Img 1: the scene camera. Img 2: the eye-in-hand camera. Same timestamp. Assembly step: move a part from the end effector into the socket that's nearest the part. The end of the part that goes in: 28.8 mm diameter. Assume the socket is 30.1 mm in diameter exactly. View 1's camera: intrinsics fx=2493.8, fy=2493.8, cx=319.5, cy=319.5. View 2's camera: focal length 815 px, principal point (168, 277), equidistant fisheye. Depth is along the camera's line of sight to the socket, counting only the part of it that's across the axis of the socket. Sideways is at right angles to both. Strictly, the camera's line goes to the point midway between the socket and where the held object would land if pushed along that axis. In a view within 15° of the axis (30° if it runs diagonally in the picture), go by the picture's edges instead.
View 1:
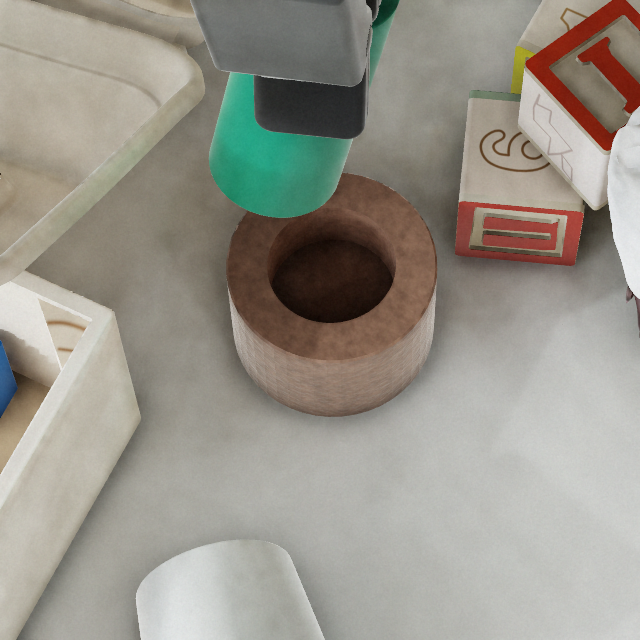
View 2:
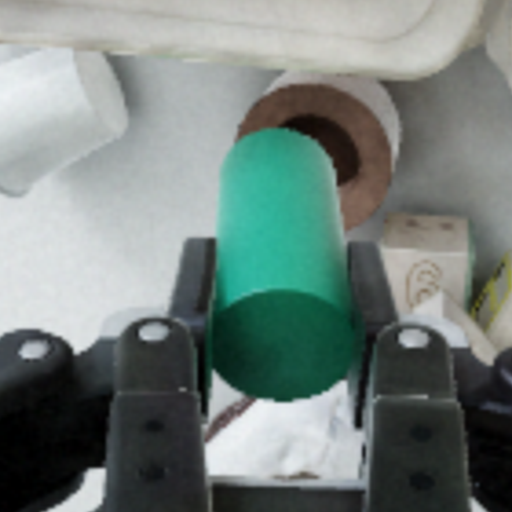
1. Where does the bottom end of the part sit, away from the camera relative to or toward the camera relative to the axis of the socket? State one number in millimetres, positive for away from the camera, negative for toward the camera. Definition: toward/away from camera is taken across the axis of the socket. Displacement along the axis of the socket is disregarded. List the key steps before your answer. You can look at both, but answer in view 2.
View 2: leading end at (277, 180), socket at (311, 162)
View 1: leading end at (274, 165), socket at (331, 264)
Let g be the gap along the axis, d the offset away from view 2's camera, and s the offset to the right in view 2
s ≈ -5.8 mm
In view 2 it looks 7.7 mm out along the axis: 0.36 g + 0.93 d + 0.03 s = 7.7
In view 1 it looks 21.6 mm out along the axis: 0.42 g - 0.53 d + 0.74 s = 21.6
Solving: g = 48.6 mm, d = -10.3 mm
Answer: -10.3
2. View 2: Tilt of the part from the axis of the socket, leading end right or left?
left
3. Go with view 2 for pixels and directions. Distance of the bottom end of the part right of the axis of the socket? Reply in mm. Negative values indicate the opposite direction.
-5.8
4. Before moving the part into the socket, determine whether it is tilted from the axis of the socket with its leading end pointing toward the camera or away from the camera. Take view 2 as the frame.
toward
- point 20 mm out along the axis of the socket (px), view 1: (330, 227)
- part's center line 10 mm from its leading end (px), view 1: (282, 137)
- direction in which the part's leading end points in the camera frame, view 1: [-0.19, 0.56, 0.81]
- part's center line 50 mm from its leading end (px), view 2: (279, 312)
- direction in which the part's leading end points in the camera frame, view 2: [0.10, -0.60, 0.79]
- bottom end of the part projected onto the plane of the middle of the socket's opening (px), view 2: (310, 125)
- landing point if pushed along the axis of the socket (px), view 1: (281, 261)
